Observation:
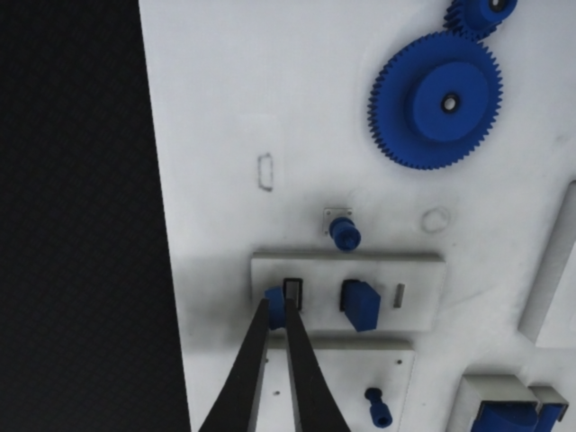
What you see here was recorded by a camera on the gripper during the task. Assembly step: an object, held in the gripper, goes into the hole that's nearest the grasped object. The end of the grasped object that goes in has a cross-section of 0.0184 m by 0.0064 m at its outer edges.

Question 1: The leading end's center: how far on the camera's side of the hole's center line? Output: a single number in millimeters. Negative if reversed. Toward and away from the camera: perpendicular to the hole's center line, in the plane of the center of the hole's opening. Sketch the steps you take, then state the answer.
Leading end at [277, 302], hole at [292, 295]
Gap along the axis ≈ 7.0 mm
Pushed straight in, it lands at [278, 295]
Its miss has a component of 0.6 px closer to the camera
Scale that way ≈ 1.41 px/mm
Offset = 0.6 / 1.41 = 0.4 mm
=> 0.4

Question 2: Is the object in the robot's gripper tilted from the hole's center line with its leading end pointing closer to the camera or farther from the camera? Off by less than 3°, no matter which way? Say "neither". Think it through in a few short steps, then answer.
If it were straight, the object would be seen about 36° from end-on
It's seen about 16° from end-on
Its rear end leans 36 - 16 = 20° closer to the camera, so its leading end points farther from the camera
=> farther

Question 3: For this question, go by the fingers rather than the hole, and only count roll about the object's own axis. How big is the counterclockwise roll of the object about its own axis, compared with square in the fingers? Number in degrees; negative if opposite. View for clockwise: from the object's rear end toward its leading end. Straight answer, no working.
15

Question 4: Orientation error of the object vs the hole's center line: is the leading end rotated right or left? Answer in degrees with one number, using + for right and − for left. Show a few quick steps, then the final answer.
Leading end at [277, 302]
20 mm back along its center line: [277, 313]
If it were straight, that would be at [276, 326]
The difference has a component of 0.6 px right
At about 1.97 px/mm, that's 0.6 / 1.97 = 0.3 mm
Its rear end leans asin(0.3 / 20) = 1° that way, so its leading end points left
=> -1

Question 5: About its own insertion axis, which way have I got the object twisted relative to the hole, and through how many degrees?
Counterclockwise, through 15 degrees.

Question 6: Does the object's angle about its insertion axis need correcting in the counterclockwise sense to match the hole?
No.

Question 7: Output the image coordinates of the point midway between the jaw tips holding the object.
[275, 302]

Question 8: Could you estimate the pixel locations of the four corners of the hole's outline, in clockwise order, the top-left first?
[286, 281], [299, 281], [297, 309], [285, 308]

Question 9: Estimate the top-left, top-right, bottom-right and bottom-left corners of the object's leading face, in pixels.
[268, 288], [279, 285], [286, 316], [276, 318]

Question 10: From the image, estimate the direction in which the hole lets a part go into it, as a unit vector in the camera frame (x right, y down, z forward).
[-0.01, -0.30, 0.95]
